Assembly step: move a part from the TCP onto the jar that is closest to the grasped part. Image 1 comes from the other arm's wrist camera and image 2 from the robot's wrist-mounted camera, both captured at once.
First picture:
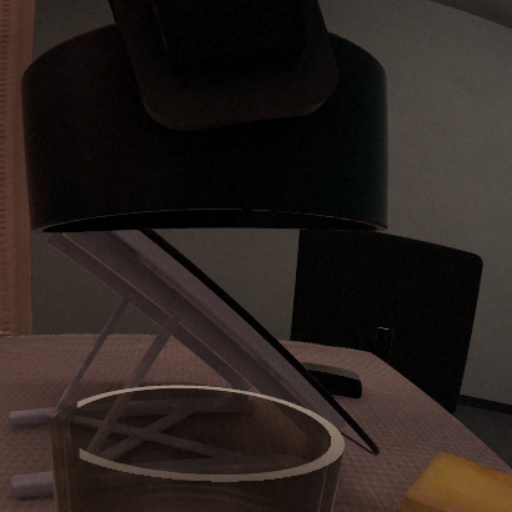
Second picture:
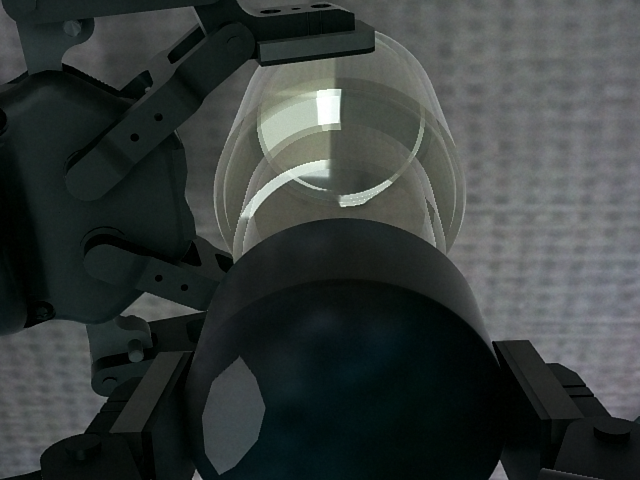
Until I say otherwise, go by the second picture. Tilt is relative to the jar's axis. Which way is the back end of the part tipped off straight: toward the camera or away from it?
The back end is tipped toward the camera.
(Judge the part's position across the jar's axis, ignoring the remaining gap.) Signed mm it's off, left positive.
-0.9 mm
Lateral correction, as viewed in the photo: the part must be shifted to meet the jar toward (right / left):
Left
